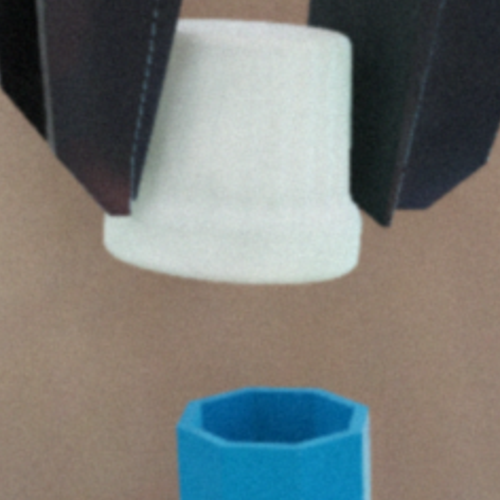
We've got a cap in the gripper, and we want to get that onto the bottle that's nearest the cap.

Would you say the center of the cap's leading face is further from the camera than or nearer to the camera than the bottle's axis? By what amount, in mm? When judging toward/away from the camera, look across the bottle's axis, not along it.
2.4 mm nearer
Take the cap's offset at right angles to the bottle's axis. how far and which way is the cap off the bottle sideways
3.9 mm left
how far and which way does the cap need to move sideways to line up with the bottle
3.9 mm right
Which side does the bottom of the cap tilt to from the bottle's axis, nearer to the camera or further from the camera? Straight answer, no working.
nearer
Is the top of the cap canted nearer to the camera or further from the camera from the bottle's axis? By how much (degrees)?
2.7 degrees further
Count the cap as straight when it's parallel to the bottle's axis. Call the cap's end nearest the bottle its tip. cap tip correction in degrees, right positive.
6.7
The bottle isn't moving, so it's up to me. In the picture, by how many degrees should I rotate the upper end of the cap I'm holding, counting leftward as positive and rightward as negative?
6.7°
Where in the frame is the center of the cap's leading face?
(228, 258)
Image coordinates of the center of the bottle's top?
(272, 416)
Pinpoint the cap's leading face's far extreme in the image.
(227, 233)
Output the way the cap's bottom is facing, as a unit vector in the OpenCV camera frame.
[-0.04, 0.98, 0.21]
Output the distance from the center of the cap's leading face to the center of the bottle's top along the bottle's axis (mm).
18.3
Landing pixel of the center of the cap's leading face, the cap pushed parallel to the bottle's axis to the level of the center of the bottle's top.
(235, 424)
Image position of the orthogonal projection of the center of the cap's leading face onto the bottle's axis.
(266, 250)
